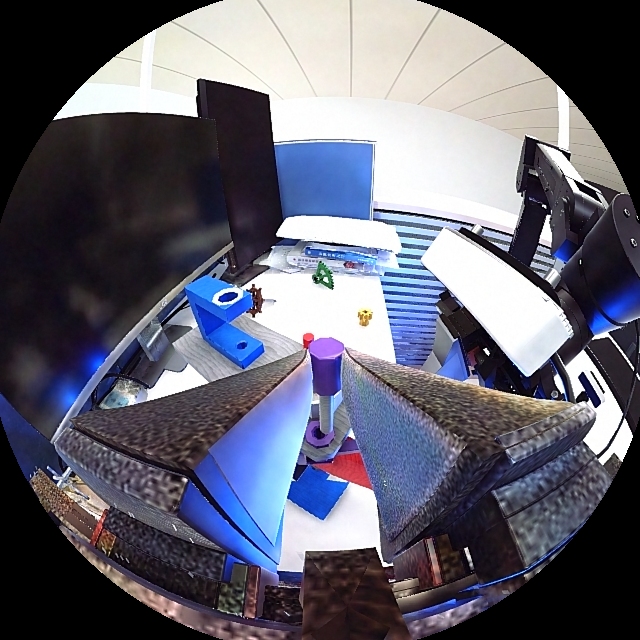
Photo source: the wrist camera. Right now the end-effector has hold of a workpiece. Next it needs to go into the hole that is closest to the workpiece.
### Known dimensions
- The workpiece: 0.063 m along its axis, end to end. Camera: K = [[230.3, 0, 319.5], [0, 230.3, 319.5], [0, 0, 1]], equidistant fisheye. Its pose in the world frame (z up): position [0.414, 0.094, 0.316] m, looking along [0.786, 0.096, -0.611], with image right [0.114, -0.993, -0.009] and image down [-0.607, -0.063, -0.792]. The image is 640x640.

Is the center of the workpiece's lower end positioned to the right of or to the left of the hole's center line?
Right

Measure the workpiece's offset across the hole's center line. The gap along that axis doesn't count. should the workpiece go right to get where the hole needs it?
no

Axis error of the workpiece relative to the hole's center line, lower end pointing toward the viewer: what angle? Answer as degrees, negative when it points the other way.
5

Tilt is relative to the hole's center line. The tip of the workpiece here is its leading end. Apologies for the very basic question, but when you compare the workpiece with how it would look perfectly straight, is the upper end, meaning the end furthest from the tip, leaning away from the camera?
Yes

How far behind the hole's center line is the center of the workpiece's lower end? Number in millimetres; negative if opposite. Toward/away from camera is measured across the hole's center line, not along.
-3.6

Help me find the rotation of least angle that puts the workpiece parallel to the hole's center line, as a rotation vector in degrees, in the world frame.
[1, -5, 0]

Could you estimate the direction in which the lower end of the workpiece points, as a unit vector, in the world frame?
[-0.09, -0.02, -1.00]

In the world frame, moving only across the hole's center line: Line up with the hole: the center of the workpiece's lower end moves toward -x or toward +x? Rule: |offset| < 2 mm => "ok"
+x

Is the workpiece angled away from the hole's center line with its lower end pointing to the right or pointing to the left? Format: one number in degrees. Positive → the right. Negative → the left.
0

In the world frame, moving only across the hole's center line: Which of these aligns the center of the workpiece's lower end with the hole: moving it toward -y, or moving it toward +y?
+y
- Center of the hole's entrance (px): (319, 432)
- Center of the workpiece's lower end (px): (326, 431)
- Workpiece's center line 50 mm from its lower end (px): (326, 371)
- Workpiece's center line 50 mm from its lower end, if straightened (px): (327, 379)
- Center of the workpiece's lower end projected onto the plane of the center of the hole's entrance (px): (326, 437)
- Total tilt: 5°
